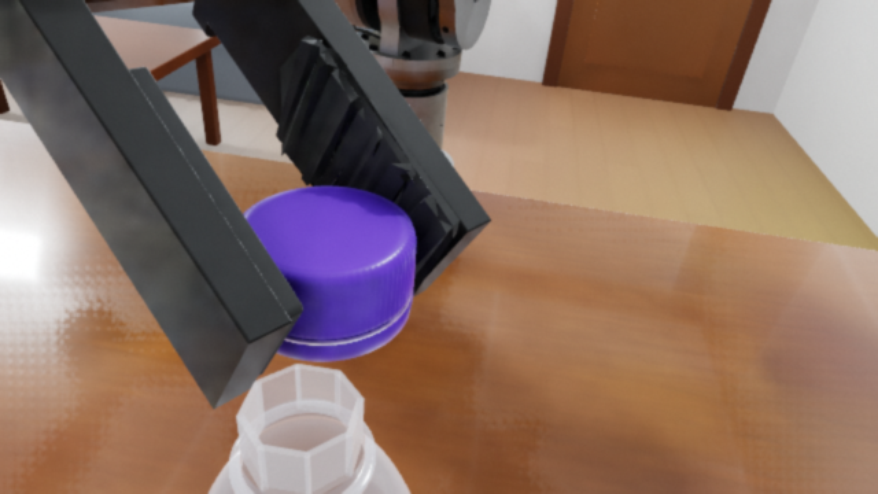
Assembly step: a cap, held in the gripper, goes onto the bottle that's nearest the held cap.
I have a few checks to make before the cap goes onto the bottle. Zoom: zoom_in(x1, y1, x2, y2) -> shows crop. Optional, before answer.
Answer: zoom_in(80, 104, 470, 494)
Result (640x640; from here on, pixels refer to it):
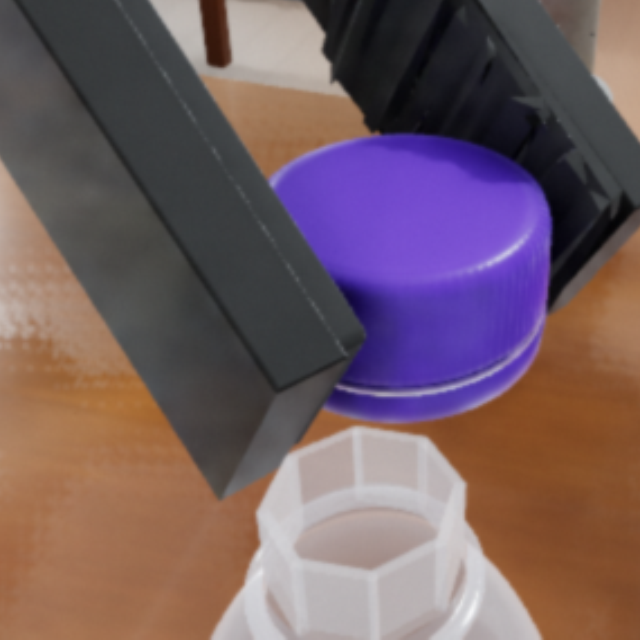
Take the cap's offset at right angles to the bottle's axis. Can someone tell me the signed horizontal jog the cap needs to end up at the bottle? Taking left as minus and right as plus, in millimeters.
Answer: -5 mm
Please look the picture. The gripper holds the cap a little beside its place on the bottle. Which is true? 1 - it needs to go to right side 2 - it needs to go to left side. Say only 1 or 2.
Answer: 2
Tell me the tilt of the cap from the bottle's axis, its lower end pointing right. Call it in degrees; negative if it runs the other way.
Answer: 1
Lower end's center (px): [406, 325]
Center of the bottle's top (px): [364, 496]
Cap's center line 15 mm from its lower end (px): [403, 210]
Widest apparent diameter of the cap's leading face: 279 px
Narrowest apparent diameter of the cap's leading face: 176 px
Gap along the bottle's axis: 26 mm
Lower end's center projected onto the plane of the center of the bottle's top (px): [409, 490]
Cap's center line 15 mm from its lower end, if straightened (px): [405, 209]
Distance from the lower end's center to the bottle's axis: 5 mm
